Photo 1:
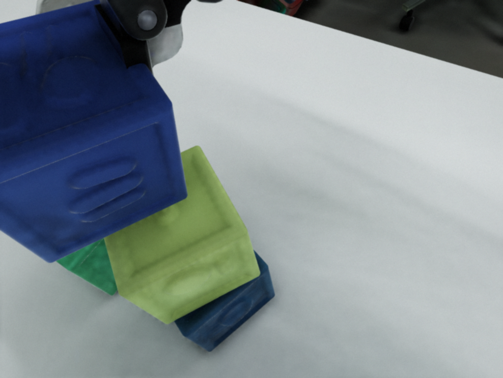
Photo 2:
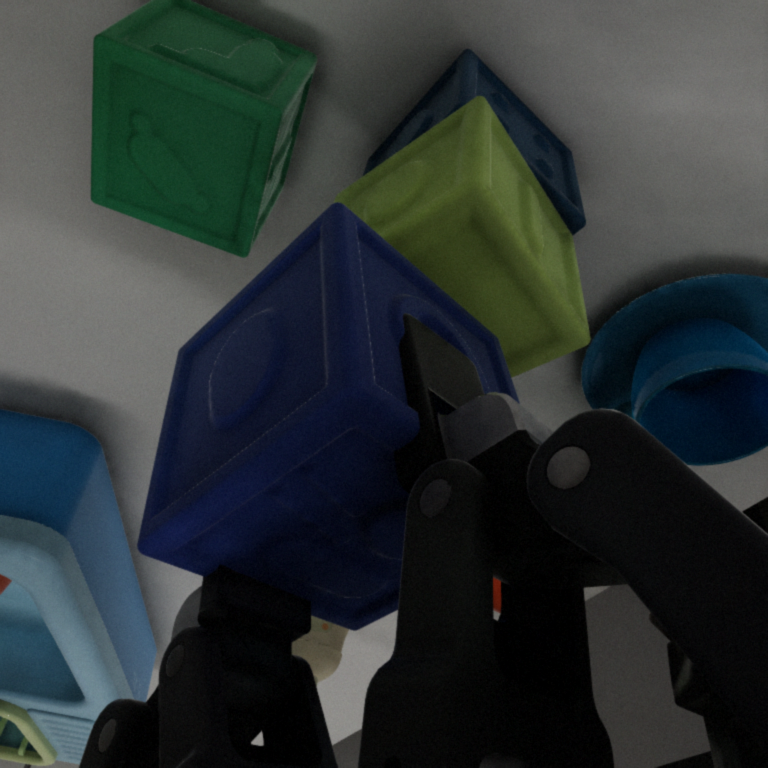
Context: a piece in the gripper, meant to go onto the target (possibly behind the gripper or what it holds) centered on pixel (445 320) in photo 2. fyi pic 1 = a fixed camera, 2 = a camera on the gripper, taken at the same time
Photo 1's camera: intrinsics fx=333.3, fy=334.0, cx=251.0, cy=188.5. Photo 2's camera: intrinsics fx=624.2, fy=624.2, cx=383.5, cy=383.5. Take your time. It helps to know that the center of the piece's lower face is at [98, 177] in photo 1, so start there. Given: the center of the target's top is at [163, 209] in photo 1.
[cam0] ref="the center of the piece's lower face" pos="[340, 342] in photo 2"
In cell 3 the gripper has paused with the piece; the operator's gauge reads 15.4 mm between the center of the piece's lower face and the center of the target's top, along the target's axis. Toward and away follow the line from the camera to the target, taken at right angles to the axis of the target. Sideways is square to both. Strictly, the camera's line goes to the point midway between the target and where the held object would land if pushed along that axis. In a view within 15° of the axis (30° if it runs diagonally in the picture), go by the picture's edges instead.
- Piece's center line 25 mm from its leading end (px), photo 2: [344, 421]
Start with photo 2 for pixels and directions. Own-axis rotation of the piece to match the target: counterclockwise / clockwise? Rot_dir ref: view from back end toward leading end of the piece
Clockwise
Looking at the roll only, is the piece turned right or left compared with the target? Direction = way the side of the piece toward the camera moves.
Left
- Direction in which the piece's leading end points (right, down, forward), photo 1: [-0.07, 0.50, 0.86]
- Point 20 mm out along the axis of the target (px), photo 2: [440, 373]
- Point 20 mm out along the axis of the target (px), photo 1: [145, 182]
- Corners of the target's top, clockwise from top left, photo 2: [297, 294], [479, 179], [593, 345], [420, 420]
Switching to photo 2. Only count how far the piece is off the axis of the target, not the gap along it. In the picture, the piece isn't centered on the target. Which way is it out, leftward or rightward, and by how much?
Leftward, 24.1 mm
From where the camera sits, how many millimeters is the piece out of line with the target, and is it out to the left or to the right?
24.1 mm, to the left
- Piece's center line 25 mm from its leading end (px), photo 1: [74, 138]
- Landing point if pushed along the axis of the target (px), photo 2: [351, 303]
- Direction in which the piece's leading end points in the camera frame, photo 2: [-0.08, -0.70, 0.71]
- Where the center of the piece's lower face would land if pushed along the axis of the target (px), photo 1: [116, 197]
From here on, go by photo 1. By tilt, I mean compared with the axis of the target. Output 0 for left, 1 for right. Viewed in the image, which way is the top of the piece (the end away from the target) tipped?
1
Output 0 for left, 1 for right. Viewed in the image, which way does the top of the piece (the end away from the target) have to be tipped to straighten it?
0
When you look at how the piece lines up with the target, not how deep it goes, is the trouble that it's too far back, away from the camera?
Yes
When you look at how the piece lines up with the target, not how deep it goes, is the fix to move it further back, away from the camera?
No
